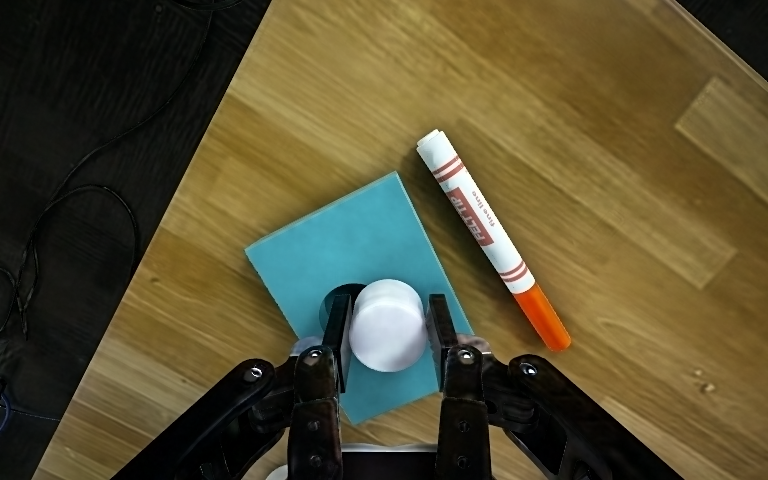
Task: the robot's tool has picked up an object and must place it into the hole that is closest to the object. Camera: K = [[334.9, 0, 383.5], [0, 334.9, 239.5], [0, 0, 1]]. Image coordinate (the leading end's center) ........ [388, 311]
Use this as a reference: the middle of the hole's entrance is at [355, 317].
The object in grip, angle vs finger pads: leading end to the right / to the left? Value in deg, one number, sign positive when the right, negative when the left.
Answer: -1
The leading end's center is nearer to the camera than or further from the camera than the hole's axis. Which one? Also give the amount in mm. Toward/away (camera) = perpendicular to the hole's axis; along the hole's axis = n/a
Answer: Nearer, 5.5 mm
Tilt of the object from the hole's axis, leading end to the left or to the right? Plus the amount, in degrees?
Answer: 0 degrees
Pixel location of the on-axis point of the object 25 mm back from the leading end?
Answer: [388, 338]
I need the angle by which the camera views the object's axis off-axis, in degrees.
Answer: 26 degrees
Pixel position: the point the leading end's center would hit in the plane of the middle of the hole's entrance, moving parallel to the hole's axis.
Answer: [388, 310]
